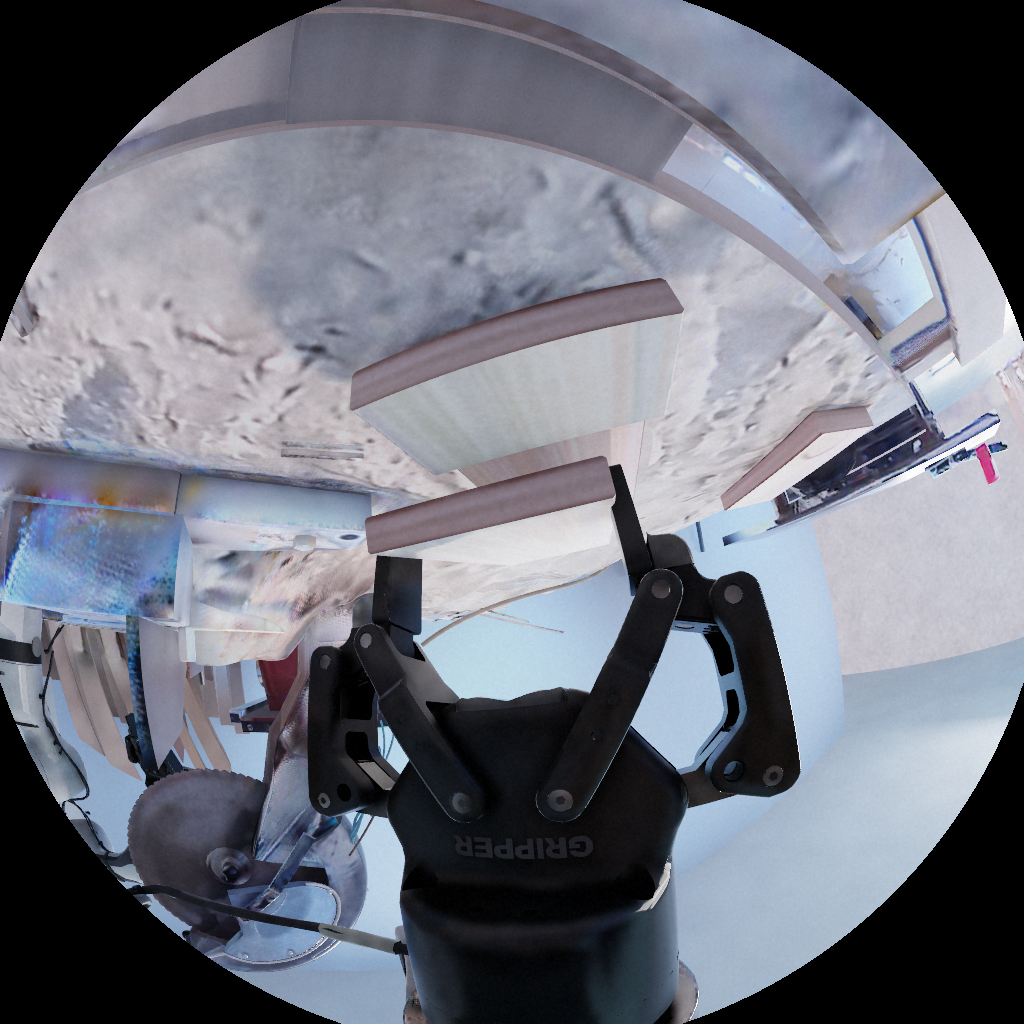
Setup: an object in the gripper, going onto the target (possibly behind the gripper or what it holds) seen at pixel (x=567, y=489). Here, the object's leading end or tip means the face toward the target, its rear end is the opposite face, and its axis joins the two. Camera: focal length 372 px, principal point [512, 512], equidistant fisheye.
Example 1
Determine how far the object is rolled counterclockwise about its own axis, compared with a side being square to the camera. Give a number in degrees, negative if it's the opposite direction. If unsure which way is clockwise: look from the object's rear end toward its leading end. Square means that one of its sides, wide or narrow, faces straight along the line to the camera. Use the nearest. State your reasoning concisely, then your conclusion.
Across its leading end, its midline runs from [464, 541] to [606, 508]
Square to the camera, that would run from [460, 539] to [605, 510]
So it's rolled about 10° counterclockwise
So: 10
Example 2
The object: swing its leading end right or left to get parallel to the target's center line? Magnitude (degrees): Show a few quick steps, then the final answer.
Leading end at [533, 525]
10 mm back along its center line: [537, 544]
If it were straight, that would be at [536, 544]
The difference has a component of 0.2 px right
At about 1.98 px/mm, that's 0.2 / 1.98 = 0.1 mm
Its rear end leans asin(0.1 / 10) = 1° that way, so its leading end points left
So: Right, 1°
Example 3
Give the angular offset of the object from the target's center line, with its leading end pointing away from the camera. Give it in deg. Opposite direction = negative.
-6
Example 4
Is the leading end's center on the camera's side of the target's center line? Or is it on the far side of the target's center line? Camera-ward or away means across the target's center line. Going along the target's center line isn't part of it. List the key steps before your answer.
Leading end at [533, 525], target at [567, 489]
Gap along the axis ≈ 14.4 mm
Pushed straight on, it lands at [528, 499]
Its miss has a component of 1.9 px away from the camera
Scale that way ≈ 0.64 px/mm
Offset = 1.9 / 0.64 = 3.0 mm
So: Far side
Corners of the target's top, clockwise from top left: [419, 437], [652, 373], [632, 513], [531, 537]
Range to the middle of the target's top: 19.1 cm
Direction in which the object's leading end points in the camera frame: [-0.19, -0.96, 0.20]
